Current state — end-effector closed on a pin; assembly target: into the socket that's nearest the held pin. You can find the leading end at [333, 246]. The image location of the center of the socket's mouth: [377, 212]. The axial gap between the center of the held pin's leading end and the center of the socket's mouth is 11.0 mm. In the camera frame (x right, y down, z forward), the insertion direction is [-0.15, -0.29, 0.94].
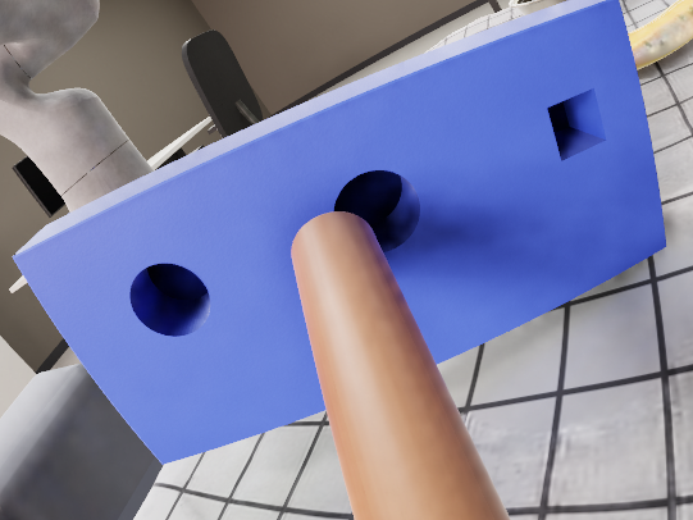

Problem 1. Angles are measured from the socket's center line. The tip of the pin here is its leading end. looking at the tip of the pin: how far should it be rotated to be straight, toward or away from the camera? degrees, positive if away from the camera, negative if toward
+12°

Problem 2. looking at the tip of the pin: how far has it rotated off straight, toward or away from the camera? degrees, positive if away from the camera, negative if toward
-12°

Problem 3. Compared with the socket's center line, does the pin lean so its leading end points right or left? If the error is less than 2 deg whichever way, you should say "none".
none

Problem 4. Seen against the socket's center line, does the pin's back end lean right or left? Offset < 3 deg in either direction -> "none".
none

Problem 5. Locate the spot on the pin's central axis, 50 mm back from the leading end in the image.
[374, 366]

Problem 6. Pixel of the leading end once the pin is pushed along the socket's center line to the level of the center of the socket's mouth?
[329, 233]

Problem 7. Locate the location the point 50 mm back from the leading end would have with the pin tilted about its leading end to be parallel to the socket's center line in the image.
[356, 336]

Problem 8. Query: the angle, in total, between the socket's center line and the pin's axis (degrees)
12 deg
